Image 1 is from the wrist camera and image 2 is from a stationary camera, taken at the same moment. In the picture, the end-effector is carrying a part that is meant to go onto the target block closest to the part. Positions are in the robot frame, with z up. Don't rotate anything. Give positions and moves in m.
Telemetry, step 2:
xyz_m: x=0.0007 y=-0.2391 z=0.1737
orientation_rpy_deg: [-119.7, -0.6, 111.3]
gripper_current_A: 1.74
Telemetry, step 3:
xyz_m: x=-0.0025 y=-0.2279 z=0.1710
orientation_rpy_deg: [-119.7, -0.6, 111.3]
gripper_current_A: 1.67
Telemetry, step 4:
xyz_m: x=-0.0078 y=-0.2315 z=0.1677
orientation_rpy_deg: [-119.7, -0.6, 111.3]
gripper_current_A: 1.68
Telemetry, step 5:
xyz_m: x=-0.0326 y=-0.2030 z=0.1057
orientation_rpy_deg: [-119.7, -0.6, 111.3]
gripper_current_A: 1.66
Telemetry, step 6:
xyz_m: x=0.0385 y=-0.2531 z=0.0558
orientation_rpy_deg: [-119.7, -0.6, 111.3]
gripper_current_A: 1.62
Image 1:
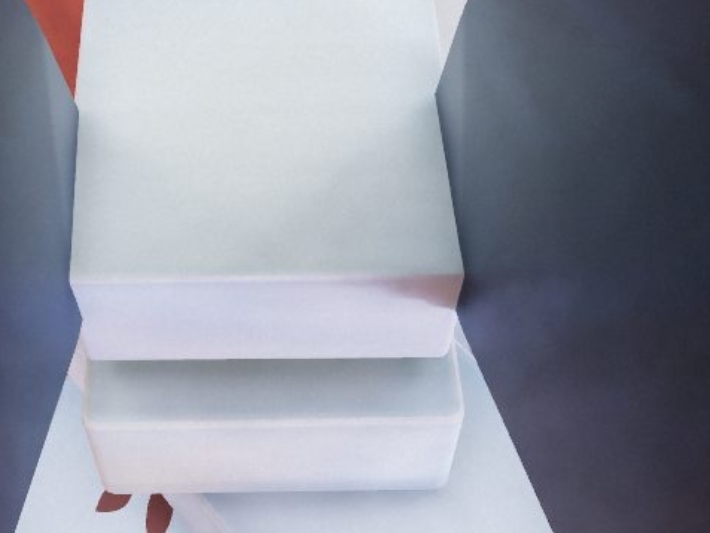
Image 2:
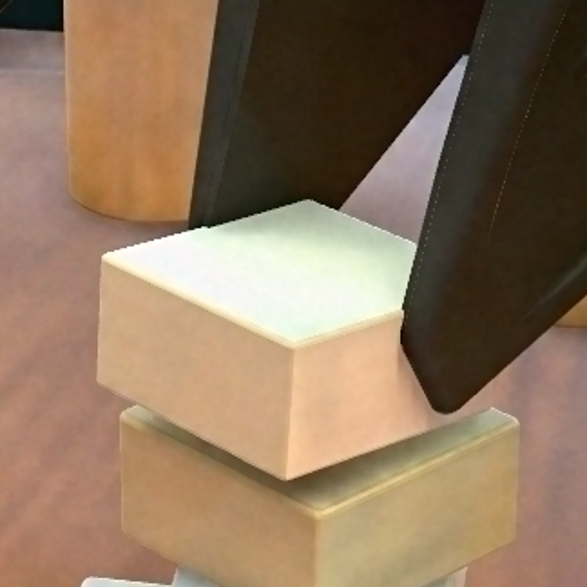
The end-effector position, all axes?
x=0.0385 y=-0.2531 z=0.0558

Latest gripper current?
1.62 A

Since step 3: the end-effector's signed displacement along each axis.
x=0.0410 y=-0.0252 z=-0.1152

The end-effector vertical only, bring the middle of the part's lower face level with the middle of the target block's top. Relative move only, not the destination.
x=0.0000 y=0.0000 z=-0.0035
